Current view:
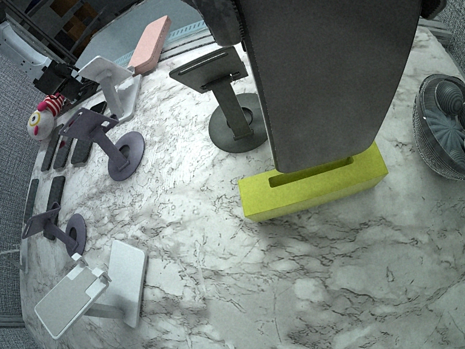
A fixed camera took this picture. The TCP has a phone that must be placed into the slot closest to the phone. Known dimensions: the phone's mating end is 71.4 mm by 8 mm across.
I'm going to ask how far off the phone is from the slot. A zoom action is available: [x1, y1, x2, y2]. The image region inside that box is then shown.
[180, 20, 440, 280]
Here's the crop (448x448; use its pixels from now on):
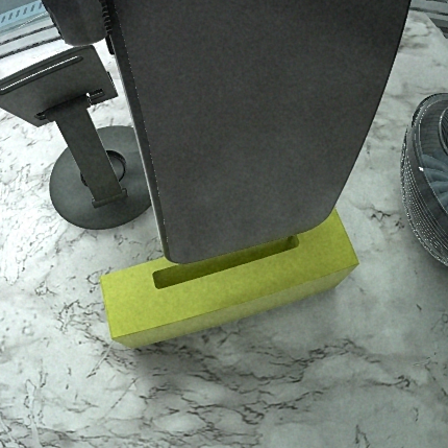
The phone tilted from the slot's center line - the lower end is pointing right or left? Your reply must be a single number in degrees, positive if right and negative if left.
-3
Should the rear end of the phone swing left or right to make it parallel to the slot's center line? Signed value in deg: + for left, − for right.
3
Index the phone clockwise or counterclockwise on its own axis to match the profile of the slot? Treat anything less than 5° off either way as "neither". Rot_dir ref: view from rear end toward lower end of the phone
neither
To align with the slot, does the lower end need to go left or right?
Left
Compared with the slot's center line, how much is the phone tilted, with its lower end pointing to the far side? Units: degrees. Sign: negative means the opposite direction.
-6
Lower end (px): (247, 240)
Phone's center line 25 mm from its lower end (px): (255, 206)
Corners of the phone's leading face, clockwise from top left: (177, 250), (305, 216), (312, 231), (182, 267)
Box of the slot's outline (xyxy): [151, 228, 301, 290]
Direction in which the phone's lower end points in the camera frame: [0.27, 0.41, 0.87]
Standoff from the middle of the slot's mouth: 22 mm
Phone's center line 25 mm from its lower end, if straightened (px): (251, 212)
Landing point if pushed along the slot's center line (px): (244, 258)
